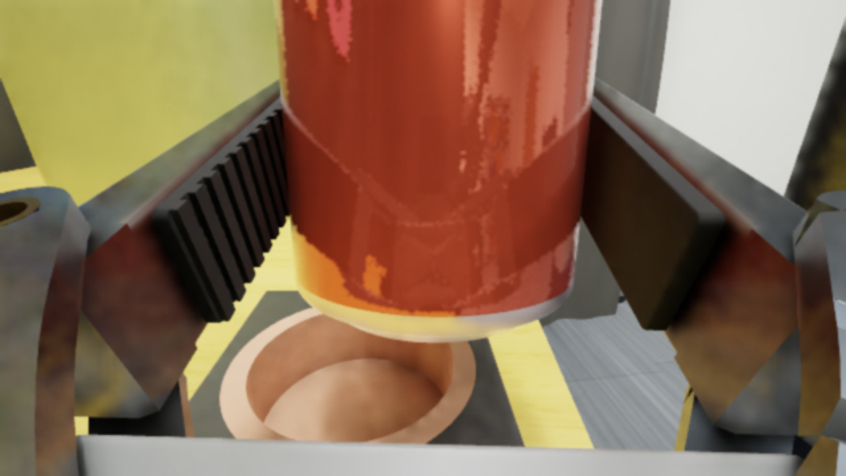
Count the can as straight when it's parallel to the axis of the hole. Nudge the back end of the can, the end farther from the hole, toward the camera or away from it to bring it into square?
Toward the camera
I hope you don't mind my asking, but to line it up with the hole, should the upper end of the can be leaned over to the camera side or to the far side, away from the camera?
Camera side
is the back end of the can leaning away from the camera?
yes
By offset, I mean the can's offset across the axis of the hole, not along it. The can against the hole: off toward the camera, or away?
toward the camera
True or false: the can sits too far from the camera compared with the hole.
False
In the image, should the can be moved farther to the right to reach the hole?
No
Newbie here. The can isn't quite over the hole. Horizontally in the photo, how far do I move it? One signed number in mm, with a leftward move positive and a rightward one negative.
+22.7 mm
